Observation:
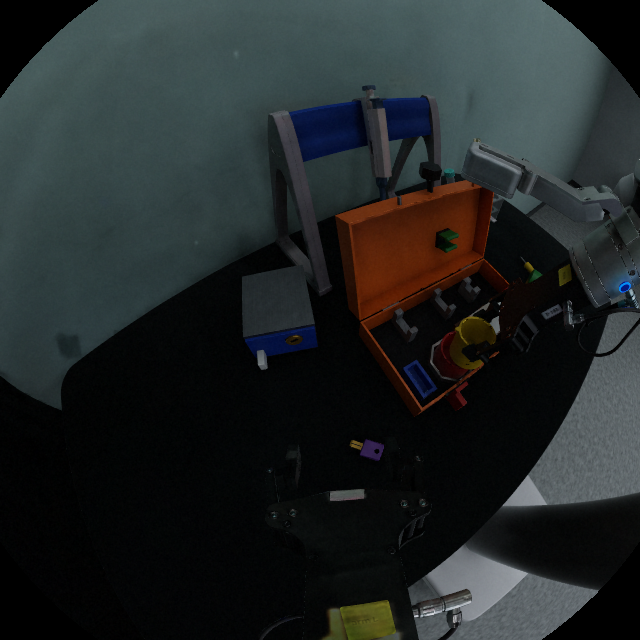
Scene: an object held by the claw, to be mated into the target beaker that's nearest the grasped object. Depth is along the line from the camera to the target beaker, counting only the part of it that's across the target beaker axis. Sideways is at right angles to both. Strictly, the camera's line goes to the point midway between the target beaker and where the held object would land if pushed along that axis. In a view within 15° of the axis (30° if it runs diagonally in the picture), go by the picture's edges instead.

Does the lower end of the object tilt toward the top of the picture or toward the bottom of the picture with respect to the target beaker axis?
Down
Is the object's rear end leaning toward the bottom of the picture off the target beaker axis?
No
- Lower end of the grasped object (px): [466, 353]
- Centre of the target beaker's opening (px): [460, 349]
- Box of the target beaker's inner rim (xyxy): [442, 332, 476, 366]
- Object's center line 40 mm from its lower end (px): [477, 334]
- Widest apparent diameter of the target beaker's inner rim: 37 px
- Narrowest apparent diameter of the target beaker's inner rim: 31 px
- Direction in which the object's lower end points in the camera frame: [0.12, 0.64, 0.76]
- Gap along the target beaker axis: 15 mm
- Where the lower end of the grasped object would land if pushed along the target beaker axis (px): [462, 357]
